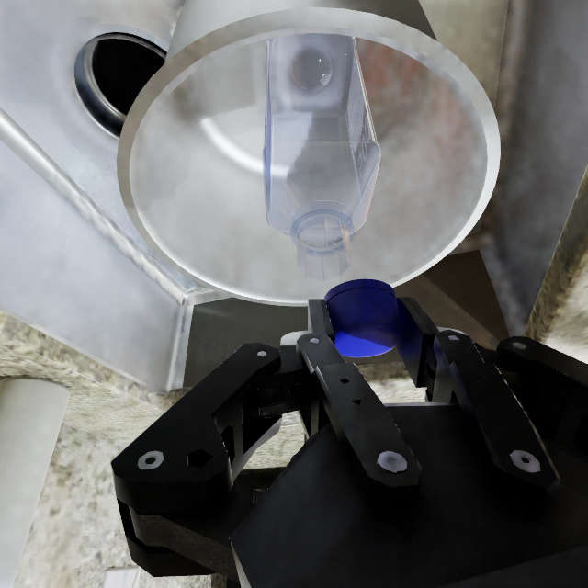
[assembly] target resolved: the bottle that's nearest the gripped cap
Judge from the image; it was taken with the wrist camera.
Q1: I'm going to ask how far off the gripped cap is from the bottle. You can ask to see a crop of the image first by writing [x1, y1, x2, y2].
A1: [260, 180, 460, 380]
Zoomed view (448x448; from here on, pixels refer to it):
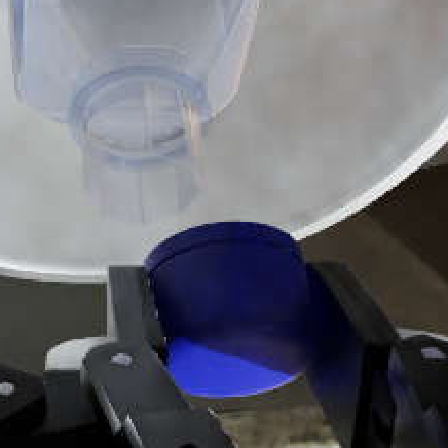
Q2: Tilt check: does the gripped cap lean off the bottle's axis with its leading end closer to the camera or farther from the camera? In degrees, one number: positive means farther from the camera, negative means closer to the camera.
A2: 1
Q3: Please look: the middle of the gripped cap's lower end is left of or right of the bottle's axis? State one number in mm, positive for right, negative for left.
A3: 13.5
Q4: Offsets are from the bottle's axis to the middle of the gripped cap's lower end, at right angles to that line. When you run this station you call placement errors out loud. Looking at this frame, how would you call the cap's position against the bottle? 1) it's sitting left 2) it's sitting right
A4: 2
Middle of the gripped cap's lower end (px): (221, 267)
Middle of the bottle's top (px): (146, 192)
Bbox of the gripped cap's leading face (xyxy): [141, 221, 301, 308]
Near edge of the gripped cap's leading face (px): (218, 221)
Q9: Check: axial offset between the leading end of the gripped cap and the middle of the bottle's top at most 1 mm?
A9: No
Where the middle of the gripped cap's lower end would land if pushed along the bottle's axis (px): (210, 188)
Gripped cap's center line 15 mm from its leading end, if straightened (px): (230, 335)
